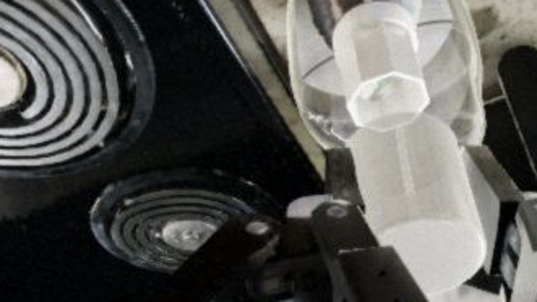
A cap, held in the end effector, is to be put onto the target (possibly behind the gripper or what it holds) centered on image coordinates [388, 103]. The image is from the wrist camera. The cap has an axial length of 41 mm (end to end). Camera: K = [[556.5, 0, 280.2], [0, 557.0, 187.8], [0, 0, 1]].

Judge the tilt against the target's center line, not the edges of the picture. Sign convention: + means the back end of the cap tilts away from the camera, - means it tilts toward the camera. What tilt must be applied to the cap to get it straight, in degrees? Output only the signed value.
+9.3
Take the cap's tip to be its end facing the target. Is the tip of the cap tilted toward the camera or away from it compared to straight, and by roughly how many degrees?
Away from the camera, 9.3°
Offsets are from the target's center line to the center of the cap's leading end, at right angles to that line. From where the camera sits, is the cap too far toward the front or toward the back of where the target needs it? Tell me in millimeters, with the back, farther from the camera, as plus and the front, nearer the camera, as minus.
-10 mm
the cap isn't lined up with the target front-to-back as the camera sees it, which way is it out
forward, toward the camera
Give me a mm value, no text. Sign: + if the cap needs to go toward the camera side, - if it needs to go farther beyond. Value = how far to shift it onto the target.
-10
